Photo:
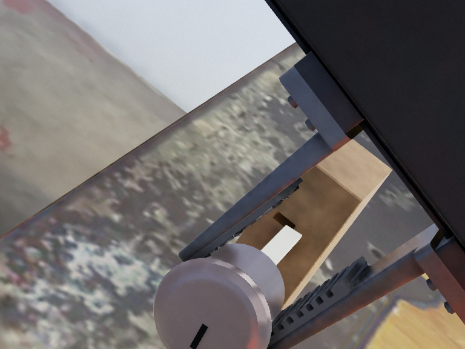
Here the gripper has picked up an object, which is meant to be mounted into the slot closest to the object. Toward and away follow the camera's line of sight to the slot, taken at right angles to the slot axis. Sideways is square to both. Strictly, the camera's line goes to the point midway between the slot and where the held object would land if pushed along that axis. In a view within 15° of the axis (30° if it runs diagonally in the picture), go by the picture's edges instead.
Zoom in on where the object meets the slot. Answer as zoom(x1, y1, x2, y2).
zoom(240, 200, 340, 300)
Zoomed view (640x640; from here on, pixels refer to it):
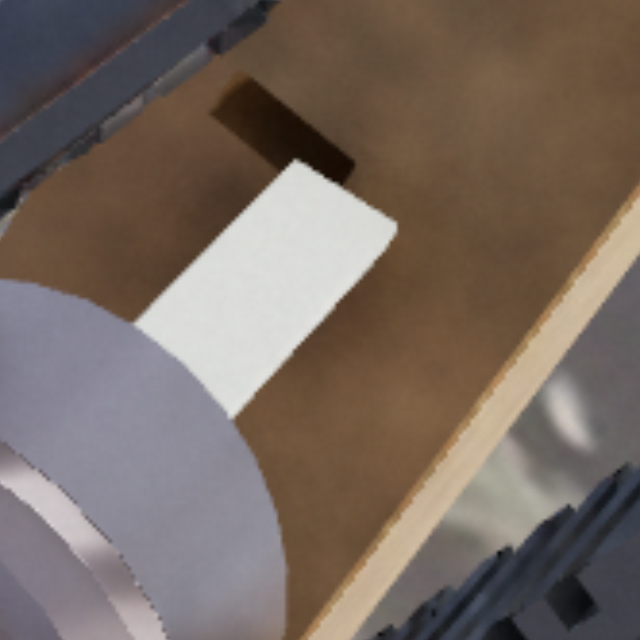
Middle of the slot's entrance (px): (282,138)
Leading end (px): (340,204)
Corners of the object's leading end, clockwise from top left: (295,157), (400,224), (384,251), (279,184)
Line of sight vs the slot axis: 32°
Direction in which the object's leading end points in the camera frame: [0.33, -0.25, 0.91]
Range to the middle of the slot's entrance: 43.6 cm
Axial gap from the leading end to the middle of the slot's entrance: 3.1 mm
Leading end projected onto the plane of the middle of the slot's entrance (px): (360,185)
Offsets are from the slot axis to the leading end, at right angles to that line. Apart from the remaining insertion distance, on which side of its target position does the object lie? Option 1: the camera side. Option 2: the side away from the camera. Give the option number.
1
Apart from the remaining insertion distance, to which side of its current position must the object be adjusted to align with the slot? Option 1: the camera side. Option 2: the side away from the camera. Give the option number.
2
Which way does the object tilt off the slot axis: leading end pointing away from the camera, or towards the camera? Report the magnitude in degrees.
Away, 8°
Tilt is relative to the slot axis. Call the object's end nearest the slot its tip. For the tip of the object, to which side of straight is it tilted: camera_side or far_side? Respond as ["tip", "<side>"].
["tip", "far_side"]
